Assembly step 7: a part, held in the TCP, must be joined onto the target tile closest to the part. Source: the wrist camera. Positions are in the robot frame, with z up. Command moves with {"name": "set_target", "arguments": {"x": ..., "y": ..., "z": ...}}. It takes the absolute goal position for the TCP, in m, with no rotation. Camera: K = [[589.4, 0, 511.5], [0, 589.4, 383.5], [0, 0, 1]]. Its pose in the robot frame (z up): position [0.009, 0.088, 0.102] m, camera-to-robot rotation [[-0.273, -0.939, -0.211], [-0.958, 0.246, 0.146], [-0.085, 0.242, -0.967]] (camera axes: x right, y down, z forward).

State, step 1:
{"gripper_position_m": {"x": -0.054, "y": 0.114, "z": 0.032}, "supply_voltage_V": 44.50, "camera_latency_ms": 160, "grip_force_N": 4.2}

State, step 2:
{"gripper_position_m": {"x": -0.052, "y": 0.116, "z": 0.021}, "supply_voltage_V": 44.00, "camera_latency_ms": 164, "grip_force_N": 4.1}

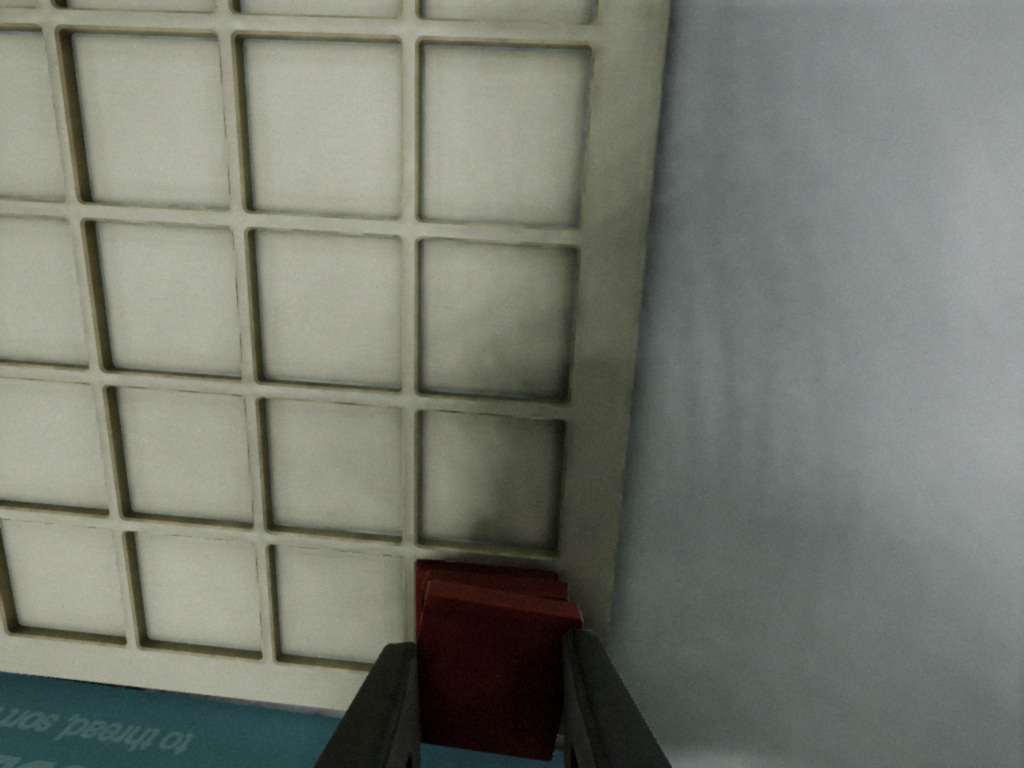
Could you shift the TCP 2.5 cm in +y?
{"name": "set_target", "arguments": {"x": -0.052, "y": 0.141, "z": 0.021}}

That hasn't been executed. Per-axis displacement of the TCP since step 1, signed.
{"x": 0.002, "y": 0.002, "z": -0.011}
